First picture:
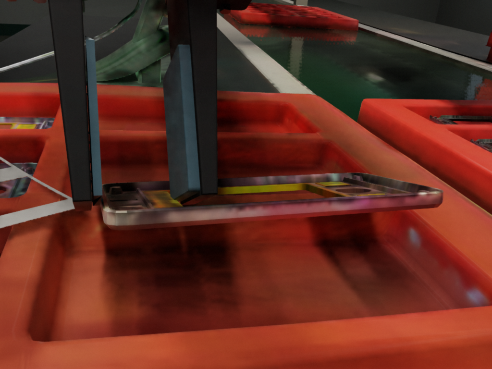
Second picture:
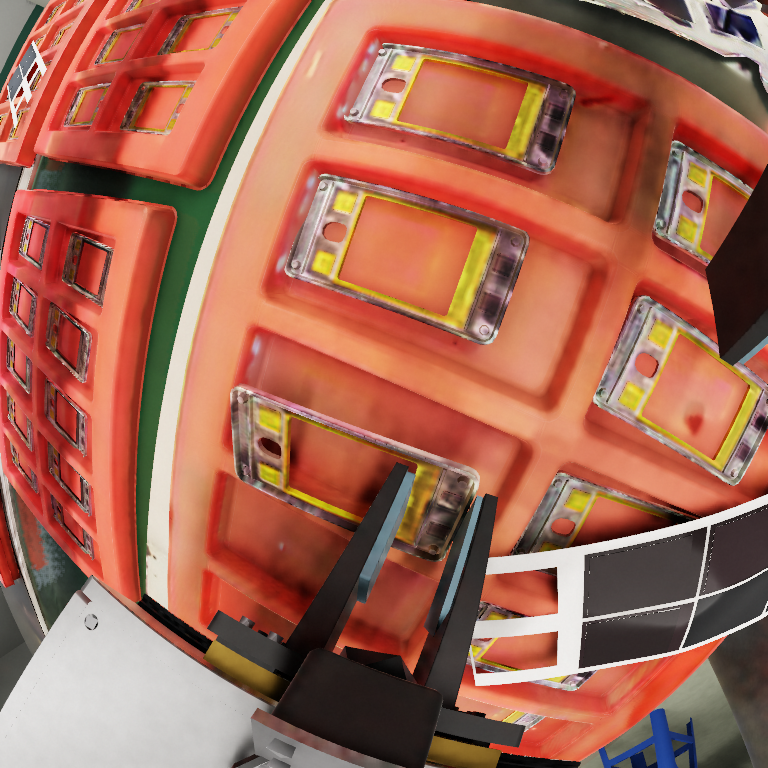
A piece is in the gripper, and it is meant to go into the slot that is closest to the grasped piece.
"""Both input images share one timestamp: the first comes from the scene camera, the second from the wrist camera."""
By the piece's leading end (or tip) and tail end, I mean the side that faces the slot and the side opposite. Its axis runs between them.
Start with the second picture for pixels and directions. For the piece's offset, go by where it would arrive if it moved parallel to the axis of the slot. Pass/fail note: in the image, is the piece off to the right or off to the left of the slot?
Off to the left

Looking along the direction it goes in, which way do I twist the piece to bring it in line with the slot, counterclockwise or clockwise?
Twist it 5° clockwise.

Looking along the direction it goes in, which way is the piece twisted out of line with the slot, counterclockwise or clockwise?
It's twisted 5° counterclockwise out of line.

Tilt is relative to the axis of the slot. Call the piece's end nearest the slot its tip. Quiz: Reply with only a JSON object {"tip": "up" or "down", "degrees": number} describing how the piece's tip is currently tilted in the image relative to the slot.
{"tip": "up", "degrees": 15}

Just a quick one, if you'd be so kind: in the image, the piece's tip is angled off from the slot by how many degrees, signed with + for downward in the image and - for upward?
-15°

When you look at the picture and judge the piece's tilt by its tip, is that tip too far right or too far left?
The tip is too far right.

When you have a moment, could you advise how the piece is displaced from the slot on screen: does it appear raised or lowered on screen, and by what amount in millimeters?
Lowered, 4.0 mm

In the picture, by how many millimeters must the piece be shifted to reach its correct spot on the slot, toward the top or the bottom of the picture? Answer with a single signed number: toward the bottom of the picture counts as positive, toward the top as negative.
-4.0 mm

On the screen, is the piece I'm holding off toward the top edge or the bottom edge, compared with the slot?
bottom
